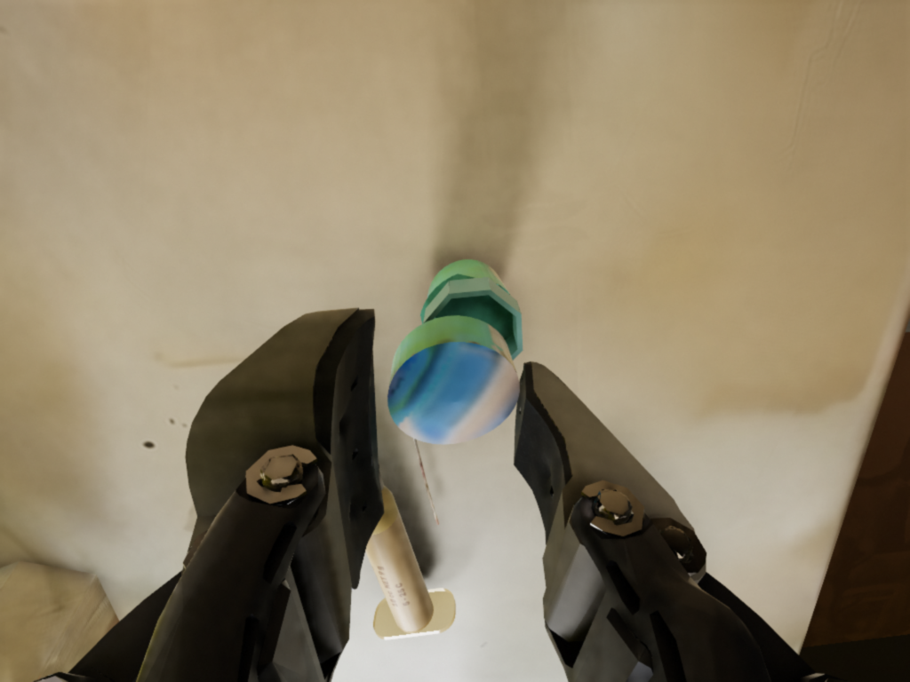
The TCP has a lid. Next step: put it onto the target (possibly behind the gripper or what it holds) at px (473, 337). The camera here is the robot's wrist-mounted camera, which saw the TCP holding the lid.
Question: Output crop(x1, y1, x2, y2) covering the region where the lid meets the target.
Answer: crop(340, 240, 600, 500)
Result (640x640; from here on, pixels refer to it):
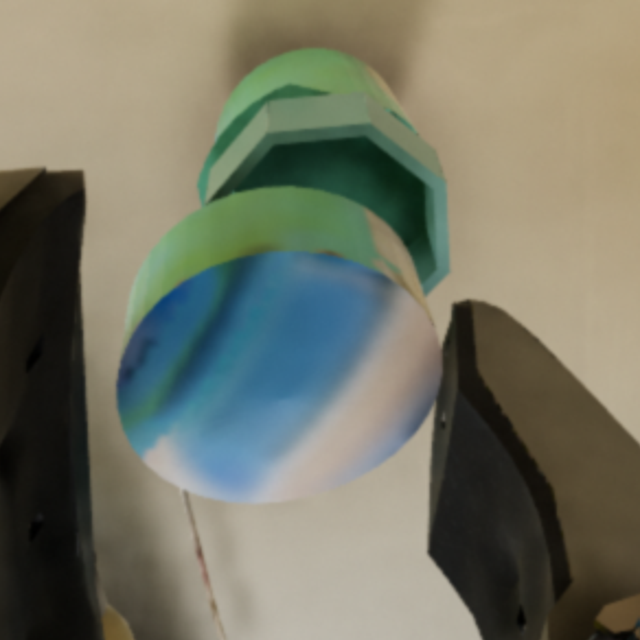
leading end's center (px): (271, 315)
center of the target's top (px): (328, 241)
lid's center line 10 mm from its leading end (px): (271, 372)
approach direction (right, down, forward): [0.00, -0.45, 0.89]
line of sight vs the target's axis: 27 degrees
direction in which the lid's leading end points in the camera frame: [-0.01, -0.52, 0.86]
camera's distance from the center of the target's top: 12.1 cm
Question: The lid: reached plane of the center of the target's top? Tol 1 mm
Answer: no
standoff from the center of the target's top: 6 mm
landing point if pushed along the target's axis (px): (272, 287)
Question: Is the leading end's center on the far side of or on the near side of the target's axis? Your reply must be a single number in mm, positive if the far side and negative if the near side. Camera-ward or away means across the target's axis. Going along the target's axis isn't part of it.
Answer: +6
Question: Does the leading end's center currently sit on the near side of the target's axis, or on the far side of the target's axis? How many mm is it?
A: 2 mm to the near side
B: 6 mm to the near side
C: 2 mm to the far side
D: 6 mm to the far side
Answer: D
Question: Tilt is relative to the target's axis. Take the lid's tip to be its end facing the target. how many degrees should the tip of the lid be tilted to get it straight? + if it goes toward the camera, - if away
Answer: -4°
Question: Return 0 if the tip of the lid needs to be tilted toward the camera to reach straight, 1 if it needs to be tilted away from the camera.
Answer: 1
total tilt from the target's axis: 4 degrees
